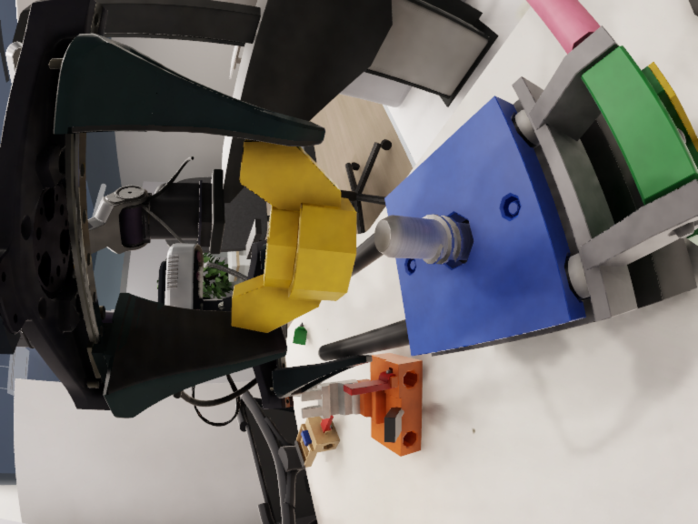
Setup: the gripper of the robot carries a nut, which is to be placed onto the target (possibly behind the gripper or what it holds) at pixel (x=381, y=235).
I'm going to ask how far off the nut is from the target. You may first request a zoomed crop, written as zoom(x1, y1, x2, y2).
zoom(190, 90, 440, 340)
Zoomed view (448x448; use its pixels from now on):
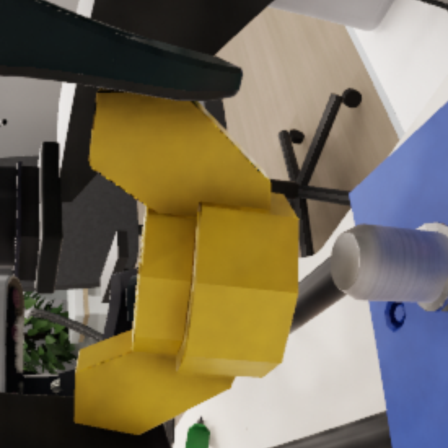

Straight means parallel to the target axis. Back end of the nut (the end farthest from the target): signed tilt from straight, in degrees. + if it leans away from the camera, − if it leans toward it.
11°

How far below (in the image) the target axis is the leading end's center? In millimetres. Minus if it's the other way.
6

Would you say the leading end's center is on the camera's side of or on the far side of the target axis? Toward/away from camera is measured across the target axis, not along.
far side

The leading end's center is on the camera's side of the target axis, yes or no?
no

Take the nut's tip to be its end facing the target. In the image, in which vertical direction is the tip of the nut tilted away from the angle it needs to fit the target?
Down

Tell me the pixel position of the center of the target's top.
x=344, y=260

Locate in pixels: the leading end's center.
x=275, y=286

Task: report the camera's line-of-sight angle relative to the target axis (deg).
59°

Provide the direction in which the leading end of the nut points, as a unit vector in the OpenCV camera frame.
[0.96, 0.09, 0.25]

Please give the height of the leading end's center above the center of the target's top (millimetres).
14 mm

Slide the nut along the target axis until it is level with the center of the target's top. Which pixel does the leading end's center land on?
x=337, y=289

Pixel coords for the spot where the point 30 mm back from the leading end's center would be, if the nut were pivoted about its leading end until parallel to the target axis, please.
x=125, y=281

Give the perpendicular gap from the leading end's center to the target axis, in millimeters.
6 mm
